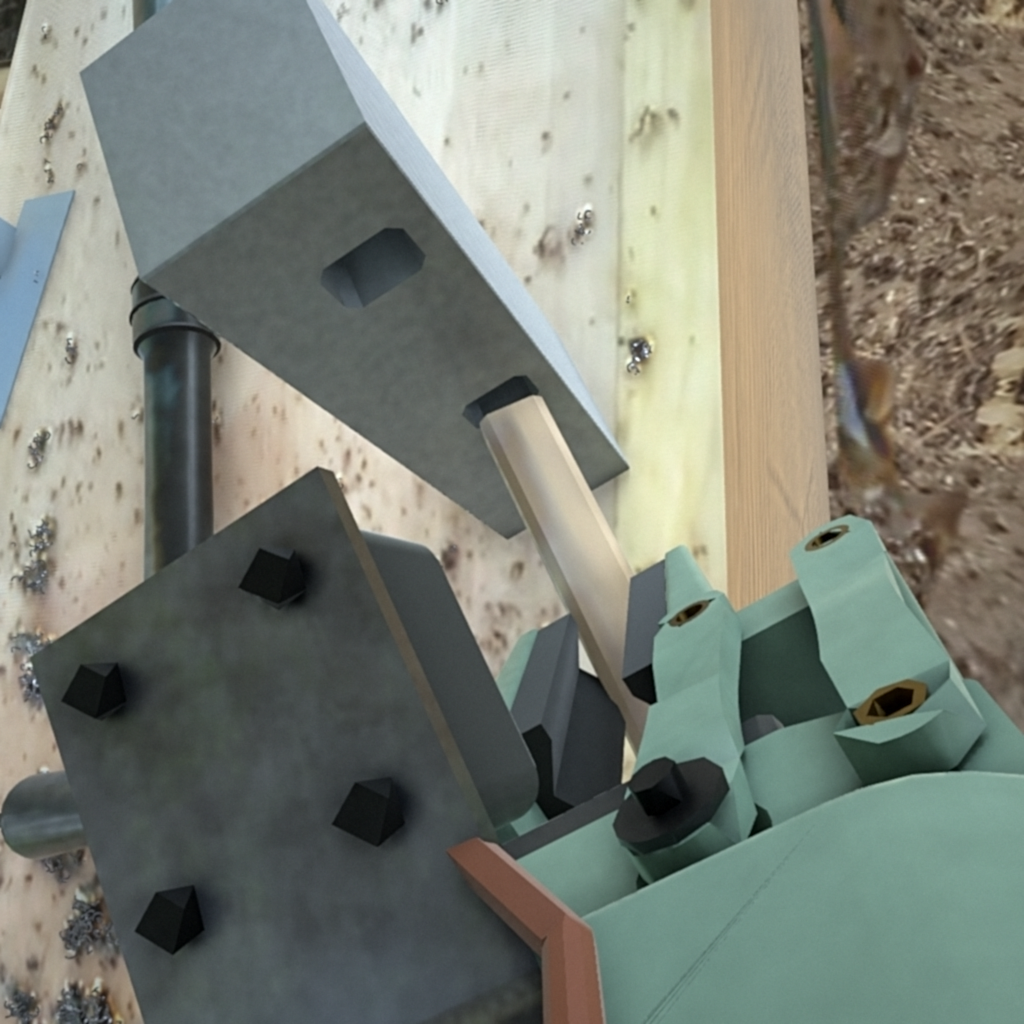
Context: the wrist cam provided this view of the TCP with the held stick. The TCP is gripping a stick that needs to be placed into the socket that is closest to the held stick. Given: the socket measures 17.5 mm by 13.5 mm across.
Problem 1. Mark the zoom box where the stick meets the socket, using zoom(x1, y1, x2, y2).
zoom(350, 240, 720, 610)
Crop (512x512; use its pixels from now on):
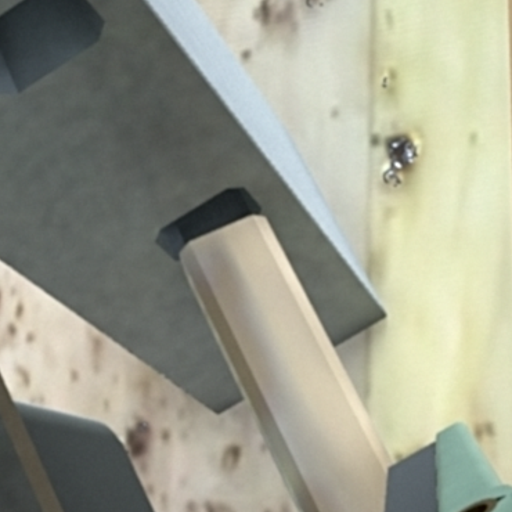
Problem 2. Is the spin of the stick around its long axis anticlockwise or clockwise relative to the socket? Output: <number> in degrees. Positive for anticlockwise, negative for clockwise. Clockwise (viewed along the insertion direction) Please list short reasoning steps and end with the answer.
Across its leading end, its midline runs from (182, 264) to (266, 228)
Matched to the socket, that would run from (185, 269) to (263, 222)
So it's rolled about 16° clockwise
Answer: -16
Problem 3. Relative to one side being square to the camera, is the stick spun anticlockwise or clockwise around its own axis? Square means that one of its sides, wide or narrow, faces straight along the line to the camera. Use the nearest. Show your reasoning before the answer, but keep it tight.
Across its leading end, its midline runs from (182, 264) to (266, 228)
Square to the camera, that would run from (183, 266) to (265, 225)
So it's rolled about 7° clockwise
Answer: clockwise
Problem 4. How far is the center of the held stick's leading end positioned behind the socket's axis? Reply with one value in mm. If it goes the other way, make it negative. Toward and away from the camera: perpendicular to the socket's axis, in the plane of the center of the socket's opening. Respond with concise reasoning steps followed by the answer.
Leading end at (224, 246), socket at (208, 225)
Gap along the axis ≈ 7.2 mm
Pushed straight in, it lands at (208, 212)
Its miss has a component of 11.8 px toward the viewer
Scale that way ≈ 3.2 px/mm
Offset = 11.8 / 3.2 = 3.7 mm
Answer: -3.7
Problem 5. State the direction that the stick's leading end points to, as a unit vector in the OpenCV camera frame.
[-0.39, -0.82, 0.42]
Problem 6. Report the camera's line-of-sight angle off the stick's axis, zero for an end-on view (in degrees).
60
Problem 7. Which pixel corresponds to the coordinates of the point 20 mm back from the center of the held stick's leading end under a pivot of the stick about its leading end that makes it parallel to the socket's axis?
(273, 345)
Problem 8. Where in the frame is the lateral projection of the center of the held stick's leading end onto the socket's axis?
(225, 258)
